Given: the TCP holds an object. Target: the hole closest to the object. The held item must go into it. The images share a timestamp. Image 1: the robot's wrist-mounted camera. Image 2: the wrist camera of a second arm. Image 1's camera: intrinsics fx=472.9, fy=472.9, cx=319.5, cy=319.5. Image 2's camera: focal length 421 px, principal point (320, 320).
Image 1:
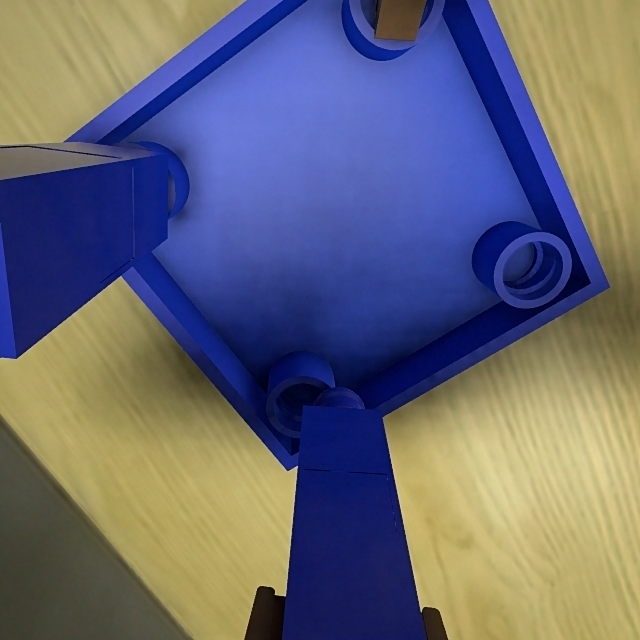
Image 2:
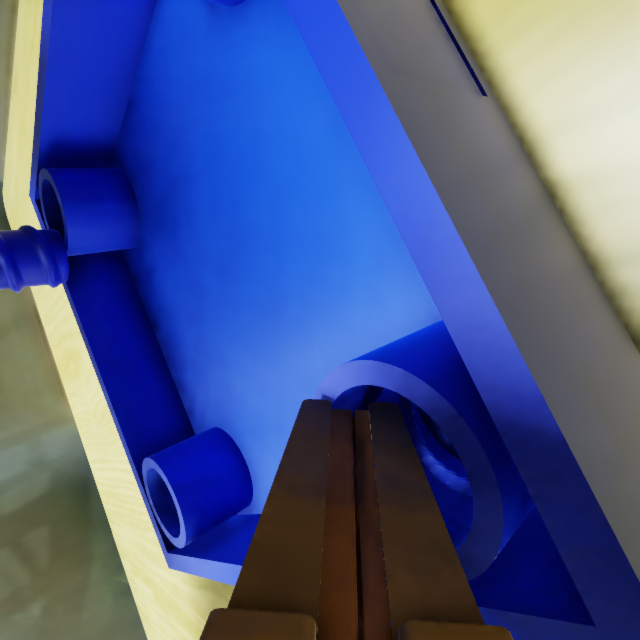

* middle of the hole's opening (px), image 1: (302, 408)
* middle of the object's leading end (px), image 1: (338, 406)
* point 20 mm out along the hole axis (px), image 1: (303, 435)
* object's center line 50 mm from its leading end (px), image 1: (341, 485)
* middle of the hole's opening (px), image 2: (52, 213)
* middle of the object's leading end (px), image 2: (60, 256)
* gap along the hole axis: 0.8 mm
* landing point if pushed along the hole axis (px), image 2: (62, 256)
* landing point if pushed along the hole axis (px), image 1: (338, 405)
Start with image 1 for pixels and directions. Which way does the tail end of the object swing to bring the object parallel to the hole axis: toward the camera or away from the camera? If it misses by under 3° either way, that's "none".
none
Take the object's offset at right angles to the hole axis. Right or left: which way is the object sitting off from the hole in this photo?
right
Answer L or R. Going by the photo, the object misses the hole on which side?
R
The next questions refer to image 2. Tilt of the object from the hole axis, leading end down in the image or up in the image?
down
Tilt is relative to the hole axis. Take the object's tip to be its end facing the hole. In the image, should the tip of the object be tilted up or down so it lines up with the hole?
up
